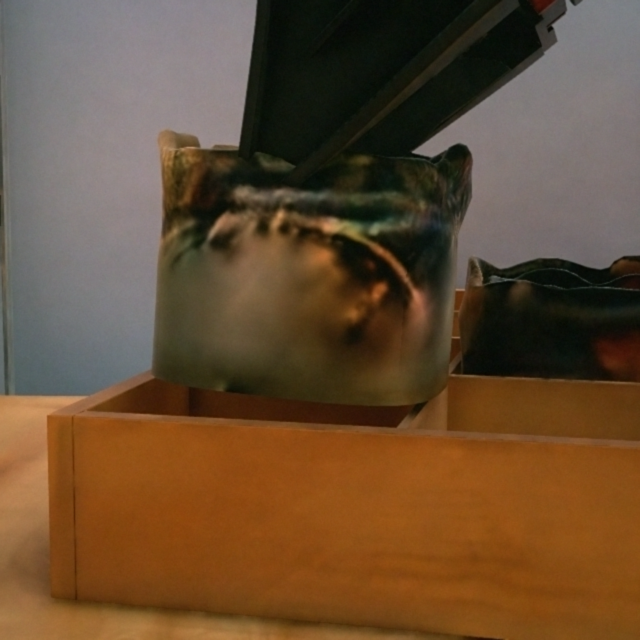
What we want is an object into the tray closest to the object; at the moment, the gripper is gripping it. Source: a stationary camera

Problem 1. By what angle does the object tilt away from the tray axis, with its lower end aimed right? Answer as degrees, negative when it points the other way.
-3
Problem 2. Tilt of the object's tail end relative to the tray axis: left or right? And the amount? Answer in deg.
Right, 3°
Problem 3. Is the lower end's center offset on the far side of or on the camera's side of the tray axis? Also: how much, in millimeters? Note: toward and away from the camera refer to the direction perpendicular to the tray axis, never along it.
Camera's side, 0.4 mm
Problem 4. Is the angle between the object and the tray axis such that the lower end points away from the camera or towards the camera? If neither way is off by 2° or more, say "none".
none
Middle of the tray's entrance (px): (276, 392)
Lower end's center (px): (304, 377)
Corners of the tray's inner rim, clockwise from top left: (82, 413), (187, 363), (440, 375), (394, 430)
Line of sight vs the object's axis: 81°
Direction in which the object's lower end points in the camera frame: [-0.07, 0.99, 0.11]
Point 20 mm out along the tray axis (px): (276, 322)
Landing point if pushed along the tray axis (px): (304, 392)
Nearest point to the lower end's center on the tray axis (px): (276, 377)
